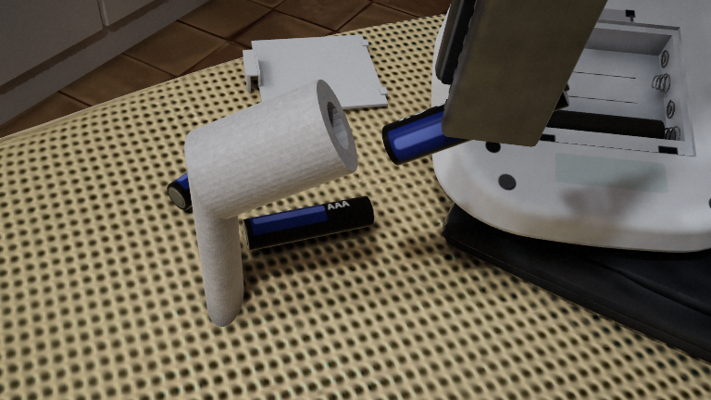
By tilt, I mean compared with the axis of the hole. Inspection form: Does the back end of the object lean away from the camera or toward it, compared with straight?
The back end leans 9° toward the camera.

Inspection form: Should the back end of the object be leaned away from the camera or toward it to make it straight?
The back end should be leaned 9° away from the camera.

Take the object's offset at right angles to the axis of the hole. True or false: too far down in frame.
True

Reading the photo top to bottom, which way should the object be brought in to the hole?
Toward the top

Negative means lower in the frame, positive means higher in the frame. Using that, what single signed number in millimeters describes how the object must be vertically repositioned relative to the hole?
+9 mm
